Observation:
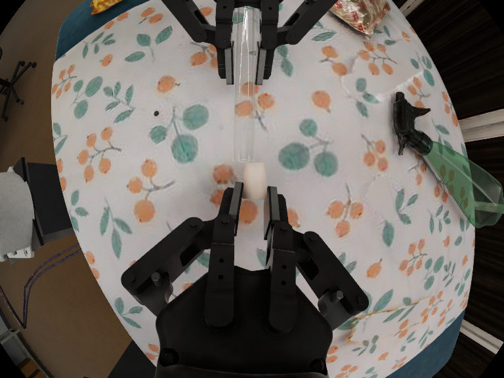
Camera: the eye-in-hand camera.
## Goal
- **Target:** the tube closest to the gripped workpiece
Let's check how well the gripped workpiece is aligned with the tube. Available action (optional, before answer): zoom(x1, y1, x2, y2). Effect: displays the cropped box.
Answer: zoom(190, 130, 290, 230)
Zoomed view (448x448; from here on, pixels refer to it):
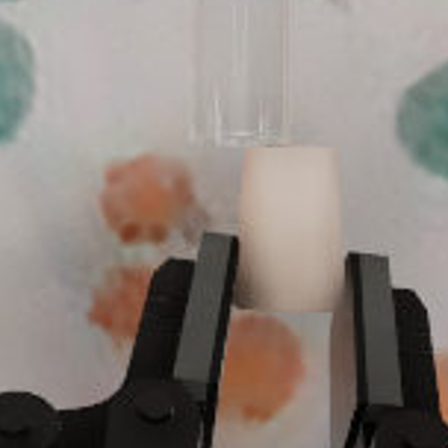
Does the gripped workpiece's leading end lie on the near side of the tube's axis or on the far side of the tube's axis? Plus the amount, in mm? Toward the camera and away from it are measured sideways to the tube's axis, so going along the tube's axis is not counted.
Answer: Unclear from this view: probably between 33.0 mm to the near side and 11.0 mm to the near side. A closer look or another angle would help.
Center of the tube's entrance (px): (238, 141)
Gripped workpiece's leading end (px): (290, 148)
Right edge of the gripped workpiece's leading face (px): (338, 148)
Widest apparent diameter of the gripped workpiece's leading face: 95 px
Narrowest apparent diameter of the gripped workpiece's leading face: 6 px
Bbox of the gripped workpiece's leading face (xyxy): [243, 145, 338, 150]
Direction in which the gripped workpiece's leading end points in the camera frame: [0.01, -1.00, -0.07]
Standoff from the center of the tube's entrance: 3.3 mm
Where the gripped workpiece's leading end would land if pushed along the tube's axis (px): (290, 128)
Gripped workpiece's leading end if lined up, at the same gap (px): (238, 158)
